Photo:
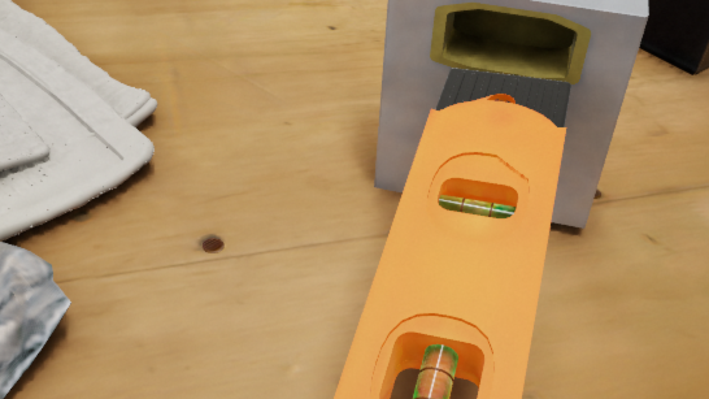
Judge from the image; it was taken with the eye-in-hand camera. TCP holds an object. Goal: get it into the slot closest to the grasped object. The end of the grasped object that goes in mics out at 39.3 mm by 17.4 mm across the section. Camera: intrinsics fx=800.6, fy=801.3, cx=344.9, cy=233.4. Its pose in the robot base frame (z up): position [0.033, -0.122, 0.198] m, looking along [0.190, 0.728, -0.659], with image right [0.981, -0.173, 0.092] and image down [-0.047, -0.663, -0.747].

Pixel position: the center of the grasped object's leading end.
[509, 83]
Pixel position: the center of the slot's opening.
[507, 43]
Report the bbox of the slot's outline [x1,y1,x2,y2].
[442, 9, 577, 77]
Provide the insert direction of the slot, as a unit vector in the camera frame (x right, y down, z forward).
[0.27, -0.62, 0.74]
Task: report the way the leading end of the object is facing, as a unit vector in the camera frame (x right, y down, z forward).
[0.28, -0.73, 0.62]
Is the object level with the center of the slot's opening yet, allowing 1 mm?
No
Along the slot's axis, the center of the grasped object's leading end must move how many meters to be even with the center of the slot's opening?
0.0130 m
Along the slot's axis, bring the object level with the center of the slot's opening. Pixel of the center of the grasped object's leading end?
[513, 65]
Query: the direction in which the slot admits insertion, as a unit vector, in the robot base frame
[0.43, 0.90, 0.00]
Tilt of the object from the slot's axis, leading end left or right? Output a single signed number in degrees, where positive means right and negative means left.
0
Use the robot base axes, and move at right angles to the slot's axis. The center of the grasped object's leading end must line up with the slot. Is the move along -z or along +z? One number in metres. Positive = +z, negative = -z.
+0.0072
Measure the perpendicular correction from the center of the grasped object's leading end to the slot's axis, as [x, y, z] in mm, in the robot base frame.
[-3.3, 1.6, 7.2]
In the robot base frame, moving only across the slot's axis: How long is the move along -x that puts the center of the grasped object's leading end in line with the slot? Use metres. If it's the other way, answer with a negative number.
+0.0033
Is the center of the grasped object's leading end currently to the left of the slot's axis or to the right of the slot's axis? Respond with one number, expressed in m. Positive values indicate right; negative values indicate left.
+0.0037
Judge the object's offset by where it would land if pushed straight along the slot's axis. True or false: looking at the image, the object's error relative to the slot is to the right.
True
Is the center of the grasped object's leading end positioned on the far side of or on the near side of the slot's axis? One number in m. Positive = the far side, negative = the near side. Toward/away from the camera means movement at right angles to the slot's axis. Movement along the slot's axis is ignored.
+0.0072
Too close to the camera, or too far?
Too far.
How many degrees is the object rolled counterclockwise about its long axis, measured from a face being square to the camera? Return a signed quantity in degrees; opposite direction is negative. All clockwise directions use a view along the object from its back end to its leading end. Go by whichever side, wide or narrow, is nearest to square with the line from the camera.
+6
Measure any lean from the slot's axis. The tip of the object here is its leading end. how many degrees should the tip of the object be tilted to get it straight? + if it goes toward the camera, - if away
-9°
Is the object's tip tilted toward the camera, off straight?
Yes.
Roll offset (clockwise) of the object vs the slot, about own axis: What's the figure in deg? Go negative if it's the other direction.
-3
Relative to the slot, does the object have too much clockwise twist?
No.
